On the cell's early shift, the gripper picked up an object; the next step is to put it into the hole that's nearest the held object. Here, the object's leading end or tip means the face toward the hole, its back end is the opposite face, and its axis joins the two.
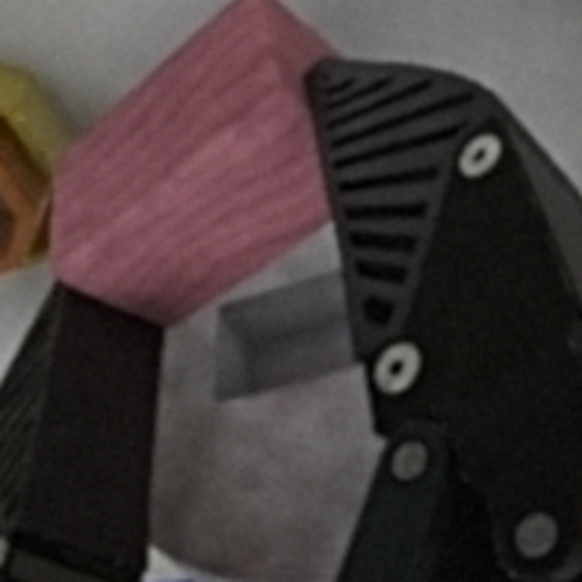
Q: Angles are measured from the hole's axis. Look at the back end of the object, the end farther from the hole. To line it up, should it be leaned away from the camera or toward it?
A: Away
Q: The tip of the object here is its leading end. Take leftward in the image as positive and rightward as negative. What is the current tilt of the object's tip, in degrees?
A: -24°
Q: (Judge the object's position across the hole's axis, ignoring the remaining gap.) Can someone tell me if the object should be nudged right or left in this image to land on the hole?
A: It should be nudged right.
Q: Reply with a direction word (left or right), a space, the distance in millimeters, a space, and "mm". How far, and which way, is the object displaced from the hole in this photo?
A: left 2.9 mm
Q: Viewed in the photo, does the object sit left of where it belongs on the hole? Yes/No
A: Yes
